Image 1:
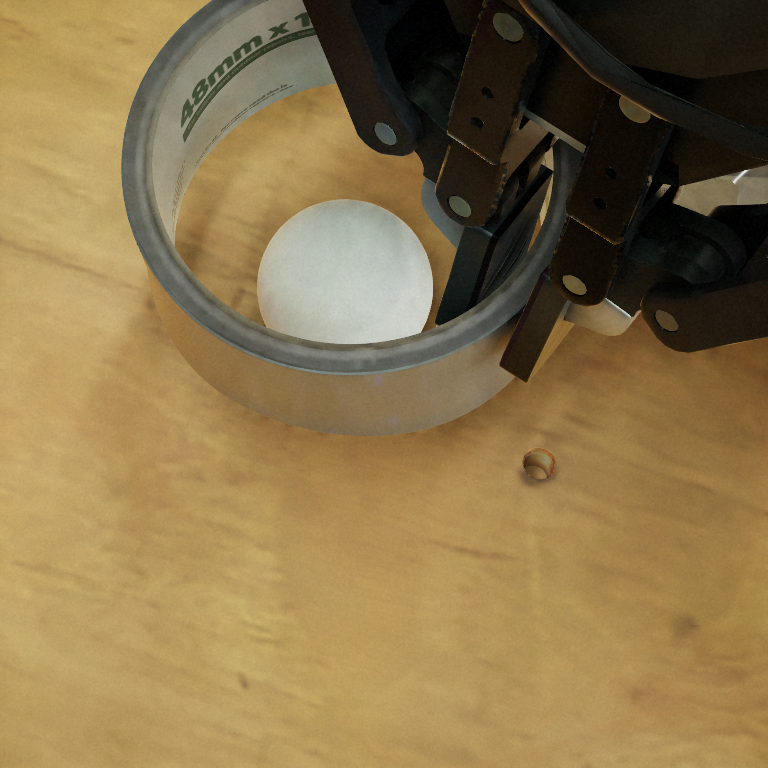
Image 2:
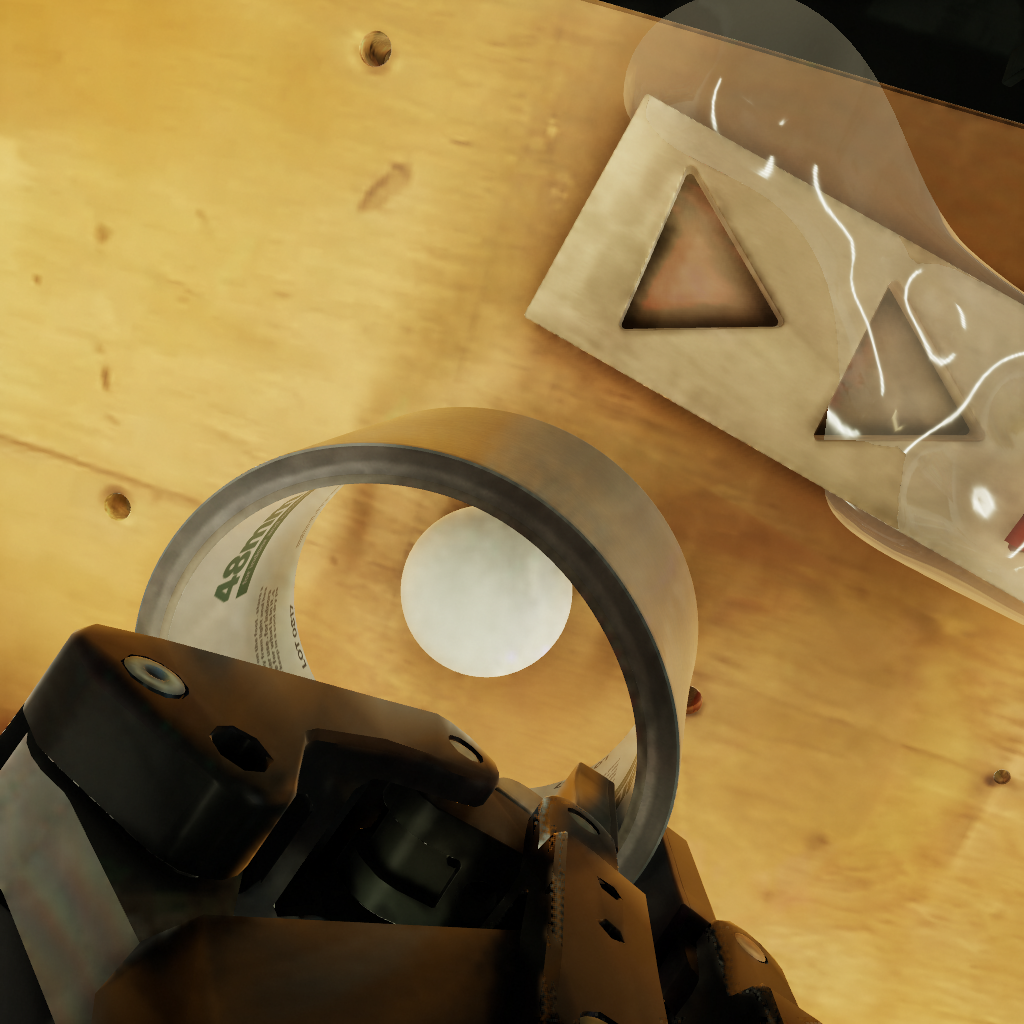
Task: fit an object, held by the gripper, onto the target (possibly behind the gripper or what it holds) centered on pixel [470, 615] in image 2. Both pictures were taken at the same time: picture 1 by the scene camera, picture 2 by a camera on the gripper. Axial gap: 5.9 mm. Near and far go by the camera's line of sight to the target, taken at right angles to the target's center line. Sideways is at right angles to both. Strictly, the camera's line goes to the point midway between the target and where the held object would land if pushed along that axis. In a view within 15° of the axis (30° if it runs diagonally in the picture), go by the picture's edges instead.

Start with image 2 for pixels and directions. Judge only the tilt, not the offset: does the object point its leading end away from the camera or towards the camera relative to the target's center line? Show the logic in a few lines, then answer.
If it were straight, the object would be seen about 21° from end-on
It's seen about 25° from end-on
Its rear end leans 25 - 21 = 4° away from the camera, so its leading end points towards the camera
Answer: Towards
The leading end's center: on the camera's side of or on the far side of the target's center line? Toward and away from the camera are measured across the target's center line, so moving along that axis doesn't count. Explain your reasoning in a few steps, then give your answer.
Image 2: leading end at (470, 617), target at (470, 615)
Image 1: leading end at (358, 239), target at (350, 256)
Let g be the gap along the axis, d the offset away from image 2's camera, and s the offset to the right in image 2
s ≈ 0.2 mm
In image 2 it looks 0.3 mm out along the axis: 0.36 g + 0.93 d = 0.3
In image 1 it looks 3.8 mm out along the axis: 0.37 g - 0.85 d - 0.37 s = 3.8
Solving: g = 5.9 mm, d = -2.0 mm
Answer: Camera's side
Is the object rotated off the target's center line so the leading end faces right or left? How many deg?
Right, 4 degrees
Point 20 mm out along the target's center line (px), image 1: (357, 221)
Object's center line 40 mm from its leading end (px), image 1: (352, 168)
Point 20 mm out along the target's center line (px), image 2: (451, 647)
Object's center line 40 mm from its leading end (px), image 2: (401, 694)
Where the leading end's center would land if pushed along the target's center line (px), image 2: (476, 609)
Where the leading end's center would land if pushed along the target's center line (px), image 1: (356, 249)
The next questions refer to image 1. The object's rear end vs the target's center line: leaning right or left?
Left
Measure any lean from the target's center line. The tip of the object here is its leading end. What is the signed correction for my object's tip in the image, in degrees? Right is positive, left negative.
-6°
